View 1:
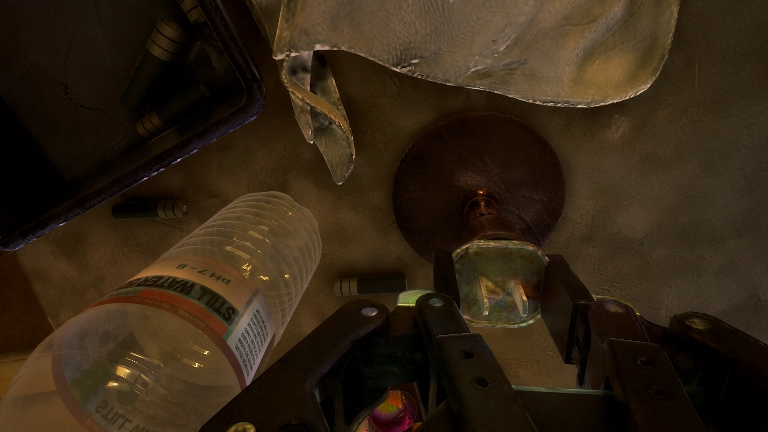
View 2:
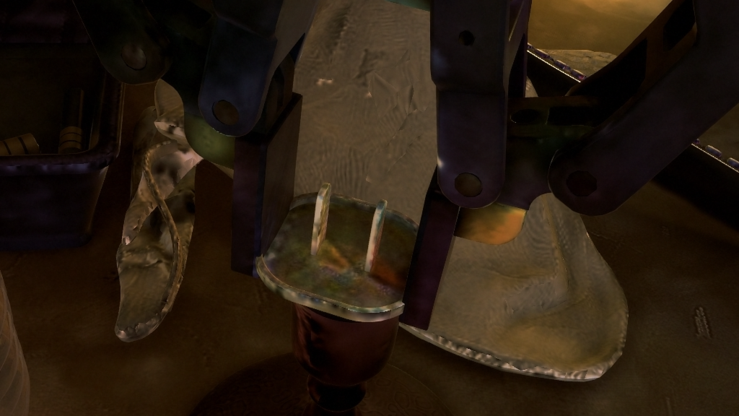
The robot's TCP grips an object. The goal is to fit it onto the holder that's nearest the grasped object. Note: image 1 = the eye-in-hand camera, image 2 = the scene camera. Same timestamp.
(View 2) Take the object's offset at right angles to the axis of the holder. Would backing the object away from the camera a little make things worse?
No
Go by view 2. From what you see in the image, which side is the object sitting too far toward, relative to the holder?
The left
